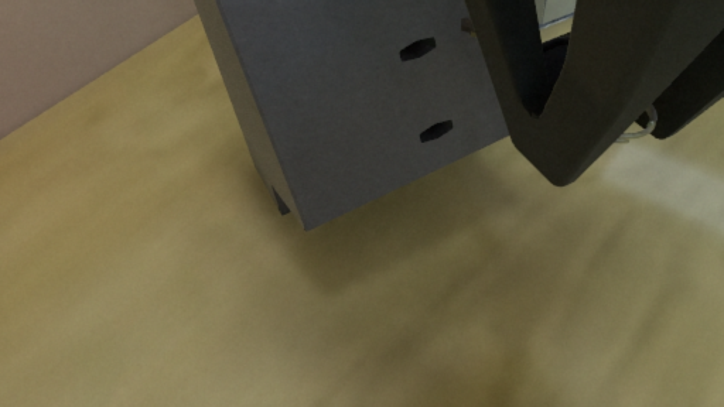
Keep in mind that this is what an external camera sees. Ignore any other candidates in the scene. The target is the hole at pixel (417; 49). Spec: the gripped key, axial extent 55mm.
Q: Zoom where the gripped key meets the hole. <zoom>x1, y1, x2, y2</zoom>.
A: <zoom>340, 0, 510, 170</zoom>
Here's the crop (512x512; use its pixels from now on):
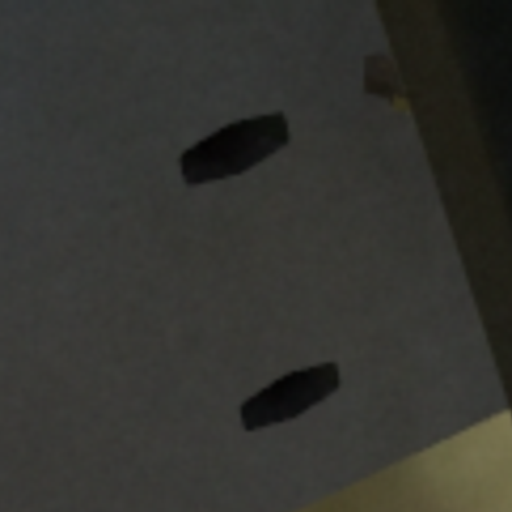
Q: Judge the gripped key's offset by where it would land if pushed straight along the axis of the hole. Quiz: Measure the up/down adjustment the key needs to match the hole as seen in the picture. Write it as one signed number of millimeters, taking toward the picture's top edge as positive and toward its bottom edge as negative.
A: -8.7 mm
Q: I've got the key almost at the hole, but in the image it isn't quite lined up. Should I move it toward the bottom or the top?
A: bottom
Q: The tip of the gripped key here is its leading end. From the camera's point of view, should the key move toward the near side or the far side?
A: Toward the near side.
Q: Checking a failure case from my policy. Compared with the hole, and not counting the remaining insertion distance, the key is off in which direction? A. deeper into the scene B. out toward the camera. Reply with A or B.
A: A
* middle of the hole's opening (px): (235,148)
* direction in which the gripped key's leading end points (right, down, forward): [-0.45, -0.53, 0.72]
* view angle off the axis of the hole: 29.8 degrees
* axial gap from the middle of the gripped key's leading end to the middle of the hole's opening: 7.1 mm
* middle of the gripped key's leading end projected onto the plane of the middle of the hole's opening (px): (321,52)
